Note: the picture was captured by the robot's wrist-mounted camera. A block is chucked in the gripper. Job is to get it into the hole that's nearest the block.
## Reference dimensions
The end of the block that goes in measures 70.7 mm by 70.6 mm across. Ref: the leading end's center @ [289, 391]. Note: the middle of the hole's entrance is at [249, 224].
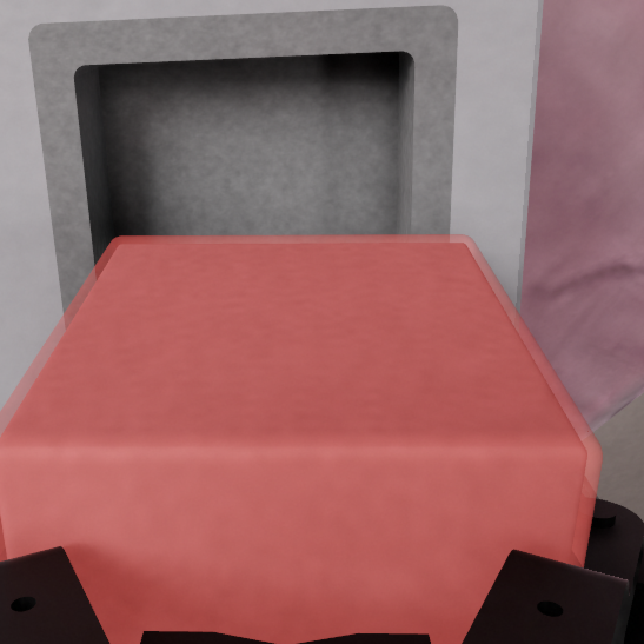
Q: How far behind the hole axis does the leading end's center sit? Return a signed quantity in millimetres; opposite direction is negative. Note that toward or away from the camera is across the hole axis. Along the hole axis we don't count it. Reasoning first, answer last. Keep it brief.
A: Leading end at [289, 391], hole at [249, 224]
Gap along the axis ≈ 24.3 mm
Pushed straight in, it lands at [288, 343]
Its miss has a component of 116.7 px away from the viewer
Scale that way ≈ 4.07 px/mm
Offset = 116.7 / 4.07 = 28.7 mm
So: 28.7

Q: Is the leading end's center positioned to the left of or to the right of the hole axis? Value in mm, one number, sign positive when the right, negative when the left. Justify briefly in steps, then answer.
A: Leading end at [289, 391], hole at [249, 224]
Gap along the axis ≈ 24.3 mm
Pushed straight in, it lands at [288, 343]
Its miss has a component of 44.3 px to the right
Scale that way ≈ 4.33 px/mm
Offset = 44.3 / 4.33 = 10.2 mm
So: 10.2

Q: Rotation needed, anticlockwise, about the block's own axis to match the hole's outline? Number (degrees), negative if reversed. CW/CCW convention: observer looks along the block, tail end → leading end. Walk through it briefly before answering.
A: Across its leading end, its midline runs from [122, 390] to [458, 392]
Matched to the hole, that would run from [123, 395] to [459, 387]
So it's rolled about 2° clockwise
So: 2

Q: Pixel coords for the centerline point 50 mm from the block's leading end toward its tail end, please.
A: [288, 563]

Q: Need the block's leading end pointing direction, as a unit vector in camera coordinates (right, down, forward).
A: [0.03, -0.39, 0.92]

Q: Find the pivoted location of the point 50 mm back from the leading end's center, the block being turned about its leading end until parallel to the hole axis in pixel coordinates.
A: [293, 548]
